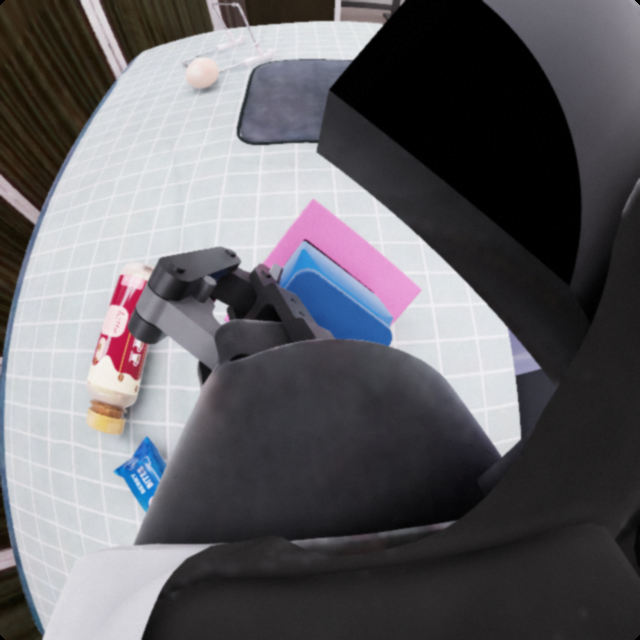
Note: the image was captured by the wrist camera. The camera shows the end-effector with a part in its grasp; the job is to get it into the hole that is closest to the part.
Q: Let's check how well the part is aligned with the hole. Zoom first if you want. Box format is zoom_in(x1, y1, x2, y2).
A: zoom_in(180, 210, 430, 460)
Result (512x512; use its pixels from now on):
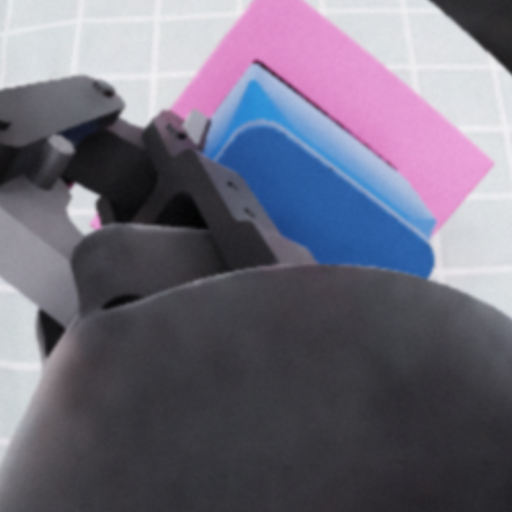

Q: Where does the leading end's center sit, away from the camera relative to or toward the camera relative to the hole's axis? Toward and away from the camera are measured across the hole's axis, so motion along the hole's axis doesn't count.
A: toward

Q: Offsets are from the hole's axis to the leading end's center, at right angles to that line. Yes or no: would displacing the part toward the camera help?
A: No

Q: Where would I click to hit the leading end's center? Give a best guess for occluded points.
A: [272, 197]

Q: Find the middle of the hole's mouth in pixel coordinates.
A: [272, 187]

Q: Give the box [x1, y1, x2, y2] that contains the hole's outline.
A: [144, 57, 400, 302]

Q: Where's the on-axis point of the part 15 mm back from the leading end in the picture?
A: [274, 214]

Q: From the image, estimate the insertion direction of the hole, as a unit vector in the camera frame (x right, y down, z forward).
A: [-0.07, -0.36, 0.93]

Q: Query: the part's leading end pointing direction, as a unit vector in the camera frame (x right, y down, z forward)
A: [-0.04, -0.36, 0.93]

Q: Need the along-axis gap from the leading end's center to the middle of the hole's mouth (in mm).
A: 23

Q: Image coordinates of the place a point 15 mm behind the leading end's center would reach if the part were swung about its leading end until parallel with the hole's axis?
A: [275, 213]

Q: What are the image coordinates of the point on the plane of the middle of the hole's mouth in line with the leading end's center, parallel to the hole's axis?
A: [269, 177]
